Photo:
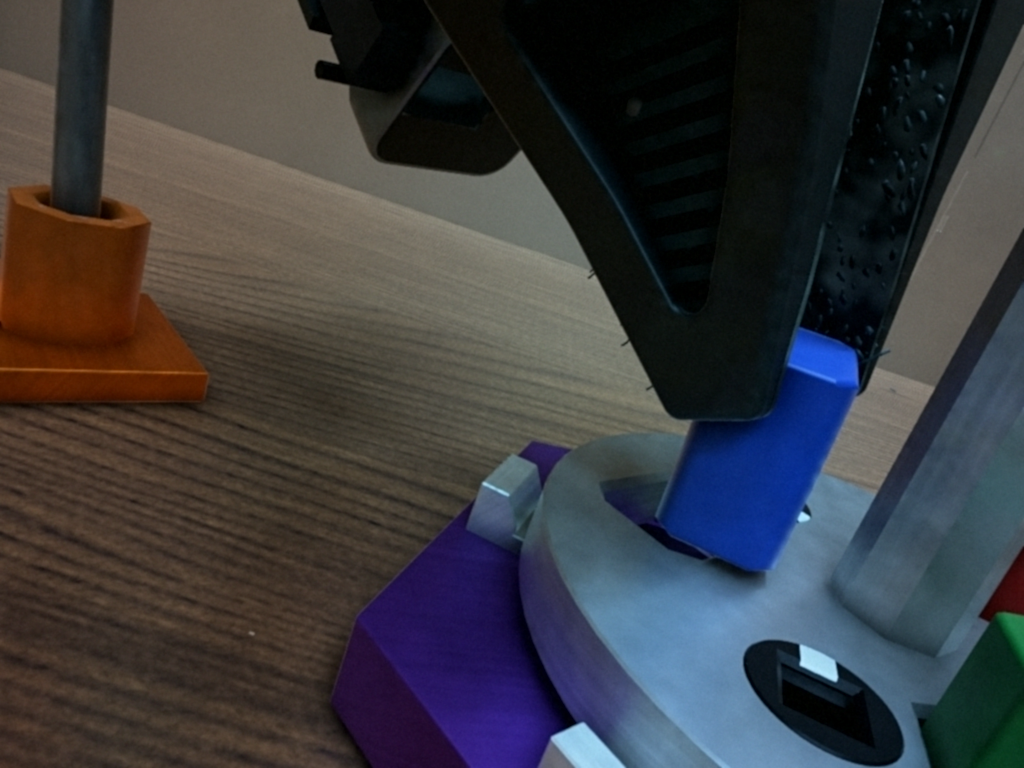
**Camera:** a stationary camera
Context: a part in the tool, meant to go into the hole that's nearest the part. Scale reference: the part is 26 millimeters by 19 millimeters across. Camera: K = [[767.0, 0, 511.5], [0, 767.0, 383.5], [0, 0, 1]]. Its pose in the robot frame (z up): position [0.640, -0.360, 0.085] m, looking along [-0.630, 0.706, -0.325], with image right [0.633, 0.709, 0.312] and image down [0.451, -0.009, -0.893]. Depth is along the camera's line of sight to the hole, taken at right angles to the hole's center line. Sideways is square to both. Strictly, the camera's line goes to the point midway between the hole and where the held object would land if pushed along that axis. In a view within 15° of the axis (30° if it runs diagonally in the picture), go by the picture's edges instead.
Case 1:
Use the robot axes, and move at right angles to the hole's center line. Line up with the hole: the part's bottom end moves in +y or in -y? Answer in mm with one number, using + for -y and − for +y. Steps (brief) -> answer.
Move right ≈ -5.9 mm, along [0.91, 0.41, 0.00]
Move away from the camera ≈ 3.1 mm, along [-0.41, 0.91, 0.00]
y: -5.9 × 0.41 + 3.1 × 0.91 = 0.4 mm
=> -0.4

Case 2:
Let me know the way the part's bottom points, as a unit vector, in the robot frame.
[0.01, 0.07, -1.00]

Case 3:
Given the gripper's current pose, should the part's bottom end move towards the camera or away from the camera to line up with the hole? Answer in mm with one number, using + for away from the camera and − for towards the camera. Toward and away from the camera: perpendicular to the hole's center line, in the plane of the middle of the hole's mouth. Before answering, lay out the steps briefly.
Bottom at (720, 520), hole at (685, 510)
Gap along the axis ≈ 2.5 mm
Pushed straight in, it lands at (714, 533)
Its miss has a component of 7.3 px towards the camera
Scale that way ≈ 2.33 px/mm
Offset = 7.3 / 2.33 = 3.1 mm
=> 3.1

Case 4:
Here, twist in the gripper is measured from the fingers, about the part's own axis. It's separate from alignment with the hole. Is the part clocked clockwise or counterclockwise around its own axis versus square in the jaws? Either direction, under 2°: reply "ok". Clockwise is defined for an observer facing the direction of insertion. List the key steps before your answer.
Across its bottom, its midline runs from (666, 497) to (777, 545)
Square in the fingers, that would run from (675, 490) to (770, 553)
So it's rolled about 24° counterclockwise
=> counterclockwise

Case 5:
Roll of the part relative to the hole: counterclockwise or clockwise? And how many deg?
counterclockwise, 25°

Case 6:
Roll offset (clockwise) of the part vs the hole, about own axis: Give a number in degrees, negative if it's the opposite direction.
-25

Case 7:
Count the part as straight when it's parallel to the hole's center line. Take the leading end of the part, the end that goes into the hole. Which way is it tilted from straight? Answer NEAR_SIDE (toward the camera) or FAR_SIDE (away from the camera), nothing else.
FAR_SIDE

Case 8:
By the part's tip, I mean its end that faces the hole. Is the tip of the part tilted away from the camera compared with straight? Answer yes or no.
yes

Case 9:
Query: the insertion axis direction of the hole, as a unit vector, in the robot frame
[0.00, 0.00, -1.00]

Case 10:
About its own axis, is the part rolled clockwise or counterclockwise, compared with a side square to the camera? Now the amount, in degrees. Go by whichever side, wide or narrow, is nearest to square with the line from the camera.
counterclockwise, 1°

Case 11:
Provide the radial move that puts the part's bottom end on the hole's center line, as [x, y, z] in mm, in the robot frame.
[-6.7, 0.4, 0.0]

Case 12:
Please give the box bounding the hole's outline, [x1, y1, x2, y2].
[602, 472, 764, 557]

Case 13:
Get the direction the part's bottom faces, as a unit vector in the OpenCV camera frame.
[-0.25, 0.90, 0.37]
